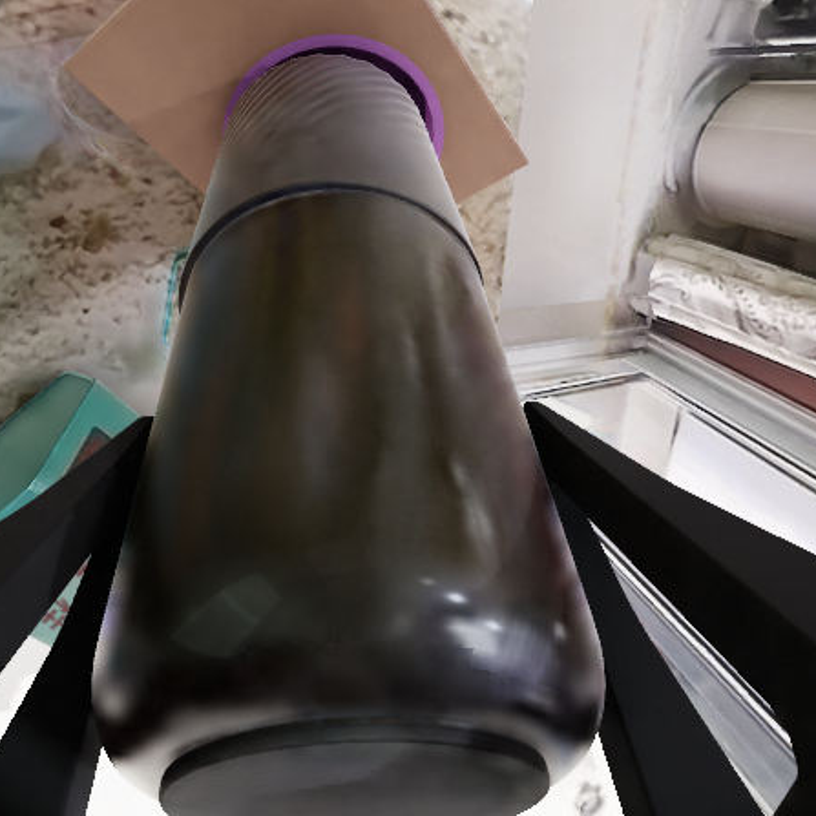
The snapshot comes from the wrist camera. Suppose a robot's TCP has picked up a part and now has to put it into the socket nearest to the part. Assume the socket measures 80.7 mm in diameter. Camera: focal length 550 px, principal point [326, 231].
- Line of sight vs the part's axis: 25°
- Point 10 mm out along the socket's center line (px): [334, 157]
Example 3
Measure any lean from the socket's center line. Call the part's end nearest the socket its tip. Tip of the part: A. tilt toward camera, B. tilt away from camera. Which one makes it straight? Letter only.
A
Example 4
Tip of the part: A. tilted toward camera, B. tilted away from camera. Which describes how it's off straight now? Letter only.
B
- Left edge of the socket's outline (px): [234, 150]
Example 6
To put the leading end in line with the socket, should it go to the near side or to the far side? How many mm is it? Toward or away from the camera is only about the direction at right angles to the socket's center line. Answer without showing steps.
0.0 mm
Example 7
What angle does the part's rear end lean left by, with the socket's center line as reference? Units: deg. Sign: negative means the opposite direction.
0
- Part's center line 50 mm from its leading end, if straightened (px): [328, 236]
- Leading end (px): [325, 155]
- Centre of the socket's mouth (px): [333, 144]
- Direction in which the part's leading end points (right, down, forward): [-0.02, -0.55, 0.84]
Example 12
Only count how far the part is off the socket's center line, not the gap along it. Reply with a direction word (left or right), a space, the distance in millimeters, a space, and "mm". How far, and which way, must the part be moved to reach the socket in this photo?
right 3.5 mm
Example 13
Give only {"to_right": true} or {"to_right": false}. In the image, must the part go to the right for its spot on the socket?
{"to_right": true}
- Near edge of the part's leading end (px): [319, 53]
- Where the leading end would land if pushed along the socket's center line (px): [325, 145]
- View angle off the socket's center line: 30°
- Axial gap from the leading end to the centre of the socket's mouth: 8.3 mm
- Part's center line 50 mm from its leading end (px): [328, 223]
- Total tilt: 6°
